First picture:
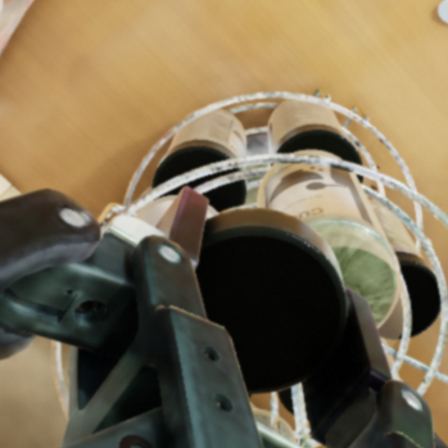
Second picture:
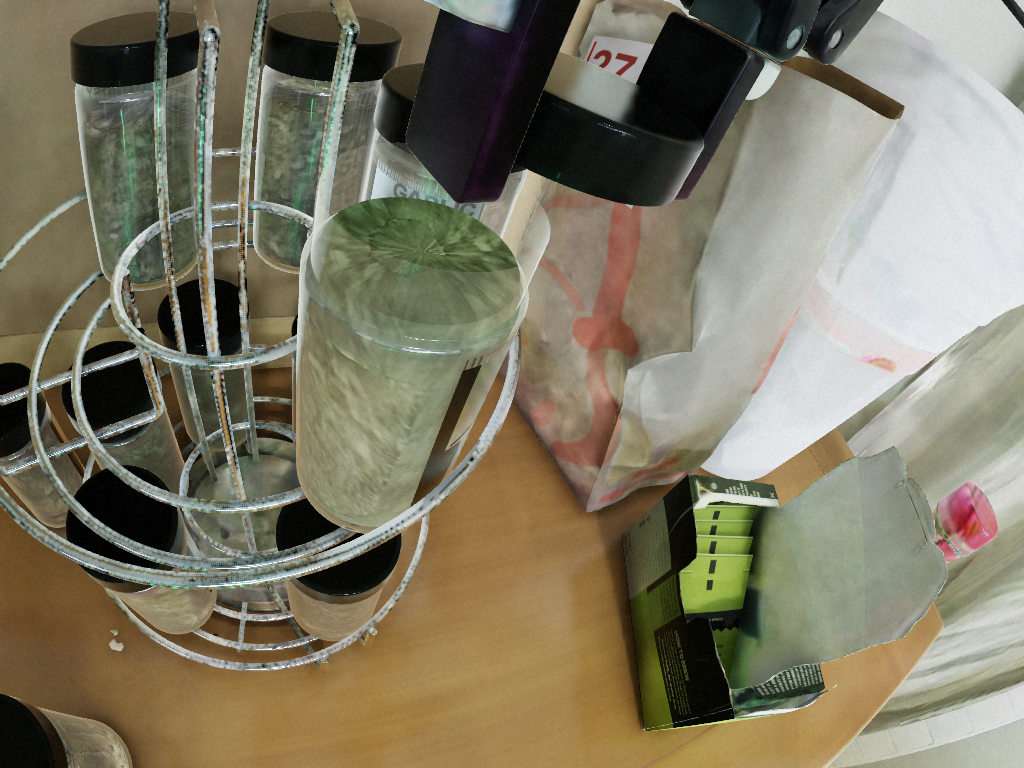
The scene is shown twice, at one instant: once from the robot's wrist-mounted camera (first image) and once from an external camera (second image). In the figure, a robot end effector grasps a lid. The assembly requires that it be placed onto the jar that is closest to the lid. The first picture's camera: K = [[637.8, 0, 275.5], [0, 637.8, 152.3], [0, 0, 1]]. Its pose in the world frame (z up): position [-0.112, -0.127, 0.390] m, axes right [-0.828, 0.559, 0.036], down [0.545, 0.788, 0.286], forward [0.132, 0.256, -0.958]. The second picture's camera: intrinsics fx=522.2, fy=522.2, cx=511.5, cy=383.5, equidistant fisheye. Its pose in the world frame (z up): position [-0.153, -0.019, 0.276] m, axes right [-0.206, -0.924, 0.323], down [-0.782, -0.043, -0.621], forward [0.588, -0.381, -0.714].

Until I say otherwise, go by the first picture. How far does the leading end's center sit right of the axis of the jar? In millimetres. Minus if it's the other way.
-21
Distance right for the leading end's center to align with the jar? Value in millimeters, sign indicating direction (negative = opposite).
+21
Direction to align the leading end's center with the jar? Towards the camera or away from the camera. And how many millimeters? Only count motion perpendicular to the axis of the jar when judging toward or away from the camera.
16 mm away
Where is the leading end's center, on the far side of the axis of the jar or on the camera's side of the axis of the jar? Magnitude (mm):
16 mm to the camera's side
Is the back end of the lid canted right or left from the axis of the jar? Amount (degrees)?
1.1° left
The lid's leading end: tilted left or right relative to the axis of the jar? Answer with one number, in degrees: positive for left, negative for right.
-1.1
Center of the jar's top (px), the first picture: (332, 290)
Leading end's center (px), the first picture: (253, 289)
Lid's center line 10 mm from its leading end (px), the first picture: (253, 310)
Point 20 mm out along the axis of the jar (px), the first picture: (341, 327)
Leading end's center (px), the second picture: (568, 140)
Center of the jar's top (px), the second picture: (422, 251)
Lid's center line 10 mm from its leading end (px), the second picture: (589, 94)
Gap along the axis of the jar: 22 mm
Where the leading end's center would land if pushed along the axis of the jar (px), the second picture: (528, 231)
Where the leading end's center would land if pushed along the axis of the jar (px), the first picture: (253, 251)
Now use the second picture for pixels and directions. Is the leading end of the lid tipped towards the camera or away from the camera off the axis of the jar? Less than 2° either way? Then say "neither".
neither
